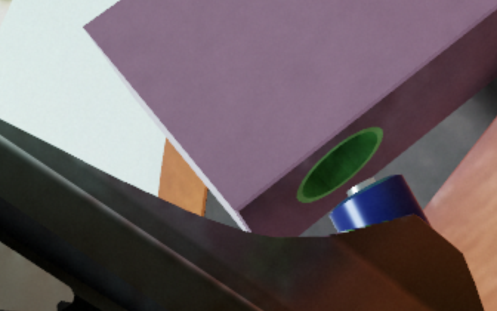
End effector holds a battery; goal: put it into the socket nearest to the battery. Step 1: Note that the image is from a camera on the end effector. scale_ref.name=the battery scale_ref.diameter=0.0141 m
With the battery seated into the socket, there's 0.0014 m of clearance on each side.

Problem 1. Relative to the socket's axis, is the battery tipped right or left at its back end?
left

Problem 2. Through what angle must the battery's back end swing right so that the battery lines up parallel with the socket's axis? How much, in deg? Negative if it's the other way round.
12

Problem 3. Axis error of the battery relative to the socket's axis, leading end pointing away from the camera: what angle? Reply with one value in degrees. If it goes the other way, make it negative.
-11

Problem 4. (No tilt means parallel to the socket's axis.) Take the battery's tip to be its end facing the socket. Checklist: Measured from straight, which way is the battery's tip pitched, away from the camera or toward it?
The tip is pitched 11° toward the camera.

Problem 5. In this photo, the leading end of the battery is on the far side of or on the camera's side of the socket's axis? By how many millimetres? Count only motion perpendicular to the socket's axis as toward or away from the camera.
camera's side, 8.8 mm

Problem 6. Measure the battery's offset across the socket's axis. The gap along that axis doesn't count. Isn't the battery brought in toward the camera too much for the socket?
Yes
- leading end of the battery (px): (360, 185)
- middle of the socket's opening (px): (340, 165)
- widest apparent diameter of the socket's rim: 96 px
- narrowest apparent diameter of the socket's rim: 30 px
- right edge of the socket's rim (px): (376, 133)
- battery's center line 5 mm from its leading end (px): (374, 210)
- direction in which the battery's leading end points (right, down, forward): [-0.50, -0.86, 0.09]
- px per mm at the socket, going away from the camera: 1.8
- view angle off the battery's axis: 84 degrees
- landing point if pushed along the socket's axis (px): (331, 151)
